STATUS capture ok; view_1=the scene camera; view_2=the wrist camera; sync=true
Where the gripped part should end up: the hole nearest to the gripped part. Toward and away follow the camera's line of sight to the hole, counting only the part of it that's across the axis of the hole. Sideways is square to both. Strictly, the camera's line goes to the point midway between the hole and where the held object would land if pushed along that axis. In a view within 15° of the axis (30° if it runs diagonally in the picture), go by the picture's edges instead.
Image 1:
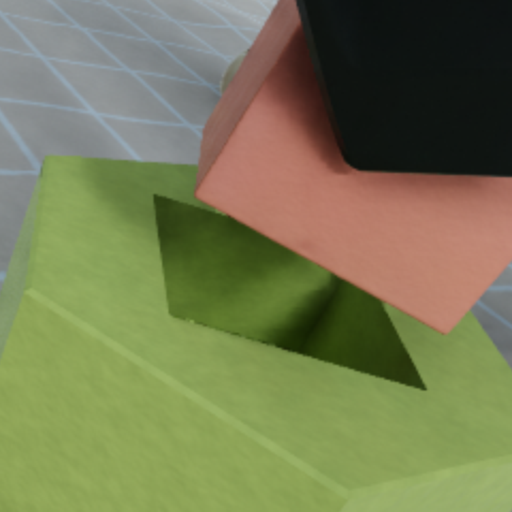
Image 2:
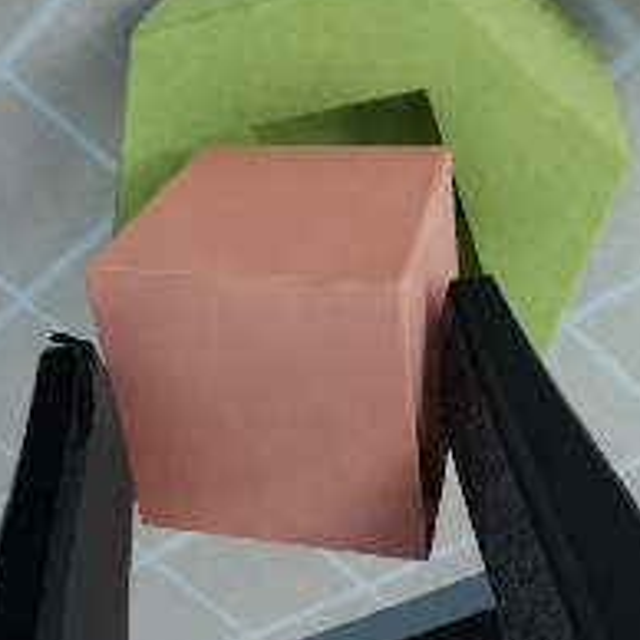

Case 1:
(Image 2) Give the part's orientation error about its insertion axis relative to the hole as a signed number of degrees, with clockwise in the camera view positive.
11°

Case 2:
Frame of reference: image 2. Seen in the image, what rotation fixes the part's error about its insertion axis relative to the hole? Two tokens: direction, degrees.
anticlockwise 11

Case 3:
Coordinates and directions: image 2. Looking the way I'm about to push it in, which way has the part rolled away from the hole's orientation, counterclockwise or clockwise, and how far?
Clockwise, 11°.

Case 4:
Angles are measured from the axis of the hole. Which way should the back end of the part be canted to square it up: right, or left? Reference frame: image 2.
It should be canted right.

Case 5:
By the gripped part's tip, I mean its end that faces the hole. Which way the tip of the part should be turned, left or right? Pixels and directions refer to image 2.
It should be turned to the left.

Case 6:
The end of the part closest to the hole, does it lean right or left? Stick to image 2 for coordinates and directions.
It leans right.

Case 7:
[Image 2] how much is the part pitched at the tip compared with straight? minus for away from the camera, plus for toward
-6°
